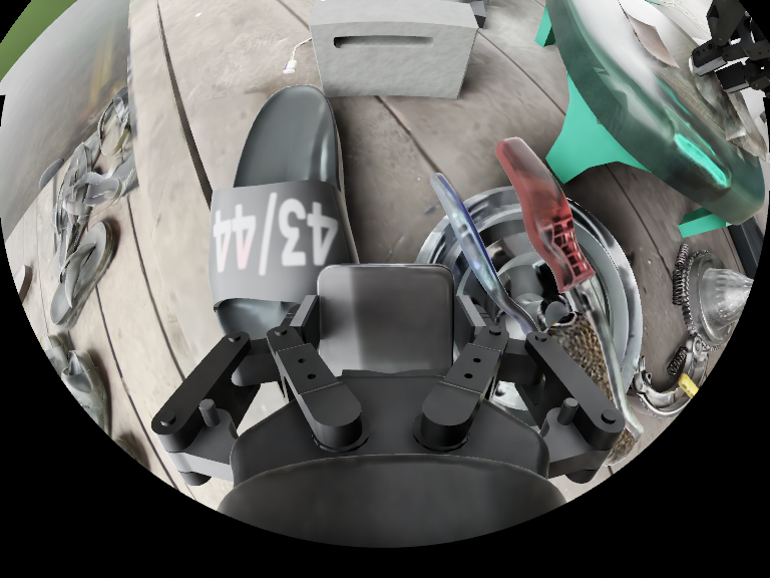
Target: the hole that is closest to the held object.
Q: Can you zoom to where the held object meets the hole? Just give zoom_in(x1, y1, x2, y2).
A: zoom_in(200, 0, 670, 470)
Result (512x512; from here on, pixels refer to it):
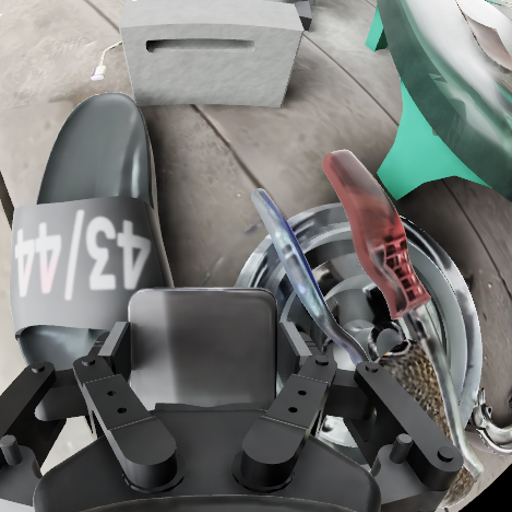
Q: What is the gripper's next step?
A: Tilt the held object's tail end 9° towards the camera, pivoting on its leading end. Move the held object 6.9 mm towards the camera. Then push it straight in.
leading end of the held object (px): (202,287)
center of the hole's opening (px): (200,45)
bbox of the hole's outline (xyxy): [146, 38, 255, 52]
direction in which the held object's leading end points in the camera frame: [0.00, -1.00, 0.00]
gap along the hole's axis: 171.6 mm
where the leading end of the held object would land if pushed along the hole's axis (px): (200,52)
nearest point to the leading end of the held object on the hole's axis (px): (202,283)
